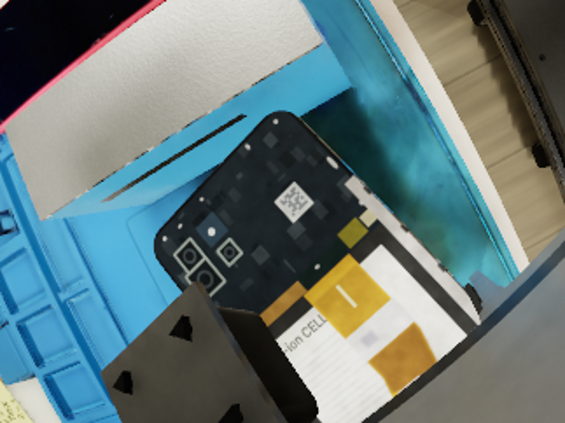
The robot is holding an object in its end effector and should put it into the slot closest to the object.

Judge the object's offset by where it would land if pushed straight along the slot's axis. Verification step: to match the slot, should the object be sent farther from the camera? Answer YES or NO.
YES

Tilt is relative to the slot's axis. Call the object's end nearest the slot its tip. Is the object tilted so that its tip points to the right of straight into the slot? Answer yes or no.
no

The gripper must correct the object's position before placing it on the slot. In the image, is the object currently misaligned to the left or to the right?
To the right

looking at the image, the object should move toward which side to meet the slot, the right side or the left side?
the left side

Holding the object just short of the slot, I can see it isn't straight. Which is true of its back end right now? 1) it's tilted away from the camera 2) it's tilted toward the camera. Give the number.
2

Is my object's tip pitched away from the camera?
Yes.

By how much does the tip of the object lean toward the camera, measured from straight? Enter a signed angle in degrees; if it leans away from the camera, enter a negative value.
-14°
